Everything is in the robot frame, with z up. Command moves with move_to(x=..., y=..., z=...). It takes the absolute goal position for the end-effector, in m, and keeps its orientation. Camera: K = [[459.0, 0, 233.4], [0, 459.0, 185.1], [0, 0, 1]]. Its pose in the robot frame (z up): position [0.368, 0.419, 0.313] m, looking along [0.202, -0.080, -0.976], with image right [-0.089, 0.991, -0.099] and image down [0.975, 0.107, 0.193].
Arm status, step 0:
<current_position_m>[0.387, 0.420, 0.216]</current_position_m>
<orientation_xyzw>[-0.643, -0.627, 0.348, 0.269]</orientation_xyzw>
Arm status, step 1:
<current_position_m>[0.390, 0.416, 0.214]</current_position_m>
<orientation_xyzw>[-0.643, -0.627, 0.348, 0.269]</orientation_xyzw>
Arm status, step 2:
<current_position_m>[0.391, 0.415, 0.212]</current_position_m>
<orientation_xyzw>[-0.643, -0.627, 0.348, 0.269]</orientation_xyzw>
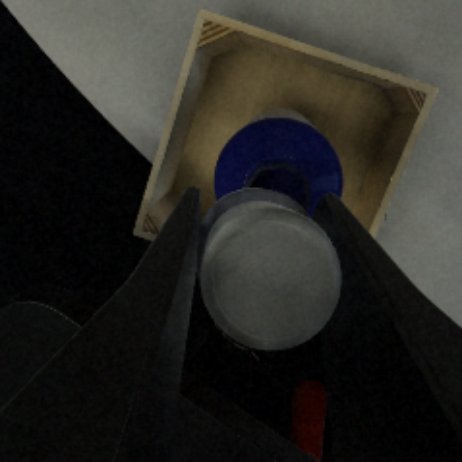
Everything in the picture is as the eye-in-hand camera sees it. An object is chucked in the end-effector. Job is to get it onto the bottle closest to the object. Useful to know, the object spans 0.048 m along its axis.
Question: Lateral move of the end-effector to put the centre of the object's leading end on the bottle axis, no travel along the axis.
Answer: move_to(x=0.386, y=0.420, z=0.212)
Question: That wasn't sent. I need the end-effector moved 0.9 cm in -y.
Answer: move_to(x=0.391, y=0.406, z=0.212)
